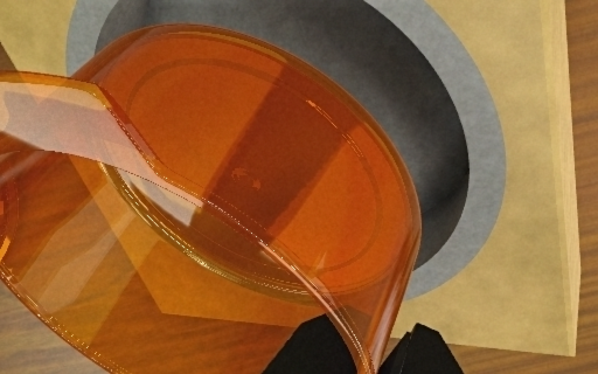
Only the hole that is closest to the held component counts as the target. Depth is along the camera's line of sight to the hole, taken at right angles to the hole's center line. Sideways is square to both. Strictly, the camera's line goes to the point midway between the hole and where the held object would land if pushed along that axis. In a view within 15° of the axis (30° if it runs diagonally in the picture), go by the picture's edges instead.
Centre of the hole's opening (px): (267, 152)
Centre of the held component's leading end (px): (247, 178)
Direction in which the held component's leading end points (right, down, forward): [0.39, -0.68, 0.62]
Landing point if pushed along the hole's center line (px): (255, 166)
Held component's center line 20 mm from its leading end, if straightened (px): (207, 239)
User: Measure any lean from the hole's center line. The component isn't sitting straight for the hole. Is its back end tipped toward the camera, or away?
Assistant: Away
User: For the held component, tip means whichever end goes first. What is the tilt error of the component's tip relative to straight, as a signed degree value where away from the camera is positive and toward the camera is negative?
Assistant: -5.7°
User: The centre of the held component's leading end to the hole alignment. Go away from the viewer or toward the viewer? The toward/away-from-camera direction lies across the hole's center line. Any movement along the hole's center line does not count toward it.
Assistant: Toward
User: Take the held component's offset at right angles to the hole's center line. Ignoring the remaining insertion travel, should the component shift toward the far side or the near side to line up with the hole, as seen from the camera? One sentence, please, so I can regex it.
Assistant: It should shift toward the near side.
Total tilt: 5.7°
